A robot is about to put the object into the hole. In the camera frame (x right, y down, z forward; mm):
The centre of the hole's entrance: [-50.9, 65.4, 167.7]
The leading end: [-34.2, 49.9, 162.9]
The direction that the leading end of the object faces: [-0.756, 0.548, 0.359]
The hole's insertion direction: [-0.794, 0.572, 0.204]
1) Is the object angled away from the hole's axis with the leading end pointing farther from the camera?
yes

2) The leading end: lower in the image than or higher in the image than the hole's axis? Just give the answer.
higher

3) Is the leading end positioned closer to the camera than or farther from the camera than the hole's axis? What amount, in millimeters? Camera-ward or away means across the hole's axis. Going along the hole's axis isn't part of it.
0 mm

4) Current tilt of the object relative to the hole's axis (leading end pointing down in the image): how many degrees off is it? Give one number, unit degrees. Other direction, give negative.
-1
